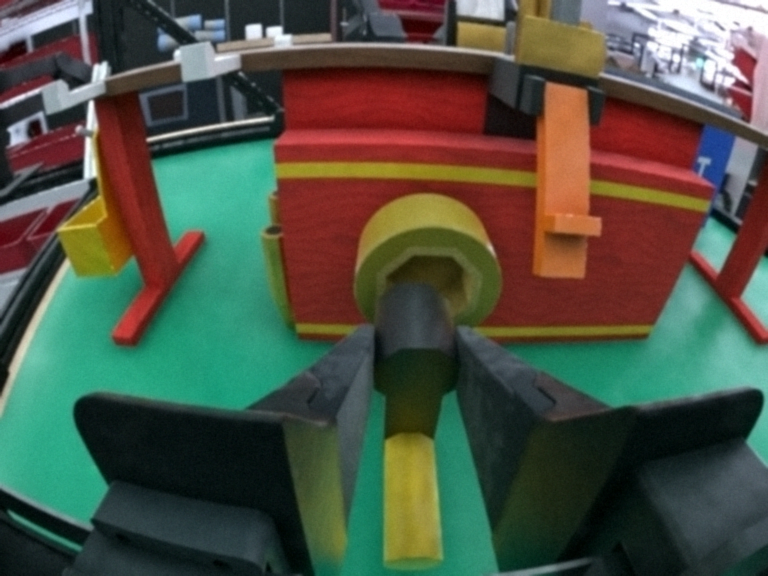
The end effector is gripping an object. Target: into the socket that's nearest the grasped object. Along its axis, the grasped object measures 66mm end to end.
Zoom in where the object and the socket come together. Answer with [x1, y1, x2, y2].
[210, 90, 670, 550]
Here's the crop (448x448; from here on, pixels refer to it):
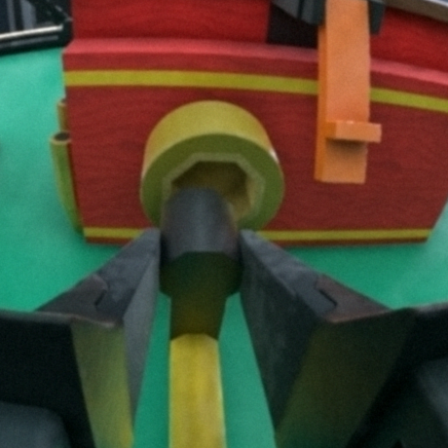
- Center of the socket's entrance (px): (213, 196)
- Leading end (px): (196, 215)
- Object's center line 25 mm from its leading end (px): (200, 275)
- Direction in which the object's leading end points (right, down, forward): [0.00, -0.58, 0.81]
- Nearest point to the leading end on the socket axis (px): (214, 210)
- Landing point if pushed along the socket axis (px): (195, 202)

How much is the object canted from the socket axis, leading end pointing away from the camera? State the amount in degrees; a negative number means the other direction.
1

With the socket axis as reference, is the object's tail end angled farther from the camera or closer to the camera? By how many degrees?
1° closer

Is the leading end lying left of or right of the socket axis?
Left

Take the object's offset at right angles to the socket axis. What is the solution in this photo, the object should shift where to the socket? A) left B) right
B

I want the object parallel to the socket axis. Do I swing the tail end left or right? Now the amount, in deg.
1° left

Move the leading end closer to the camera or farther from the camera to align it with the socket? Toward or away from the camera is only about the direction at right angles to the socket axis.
Closer

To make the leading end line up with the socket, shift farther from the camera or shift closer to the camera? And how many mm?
1.4 mm closer
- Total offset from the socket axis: 6.2 mm
